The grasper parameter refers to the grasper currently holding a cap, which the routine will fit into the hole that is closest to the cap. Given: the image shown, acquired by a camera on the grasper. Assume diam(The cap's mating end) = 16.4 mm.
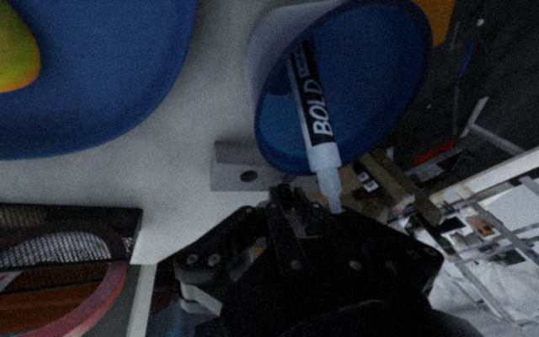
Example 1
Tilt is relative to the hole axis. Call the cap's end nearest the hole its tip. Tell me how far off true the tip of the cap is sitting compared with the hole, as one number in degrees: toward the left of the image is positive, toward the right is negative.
-13°

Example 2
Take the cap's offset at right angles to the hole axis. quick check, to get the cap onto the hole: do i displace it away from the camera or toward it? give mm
away from the camera, 6.0 mm

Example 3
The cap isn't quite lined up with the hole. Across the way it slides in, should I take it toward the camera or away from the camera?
away

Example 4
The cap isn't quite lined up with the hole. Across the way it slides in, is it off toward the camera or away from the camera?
toward

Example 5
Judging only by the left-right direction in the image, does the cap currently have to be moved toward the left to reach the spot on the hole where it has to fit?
No

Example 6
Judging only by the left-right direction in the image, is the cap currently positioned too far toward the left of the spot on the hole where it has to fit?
Yes
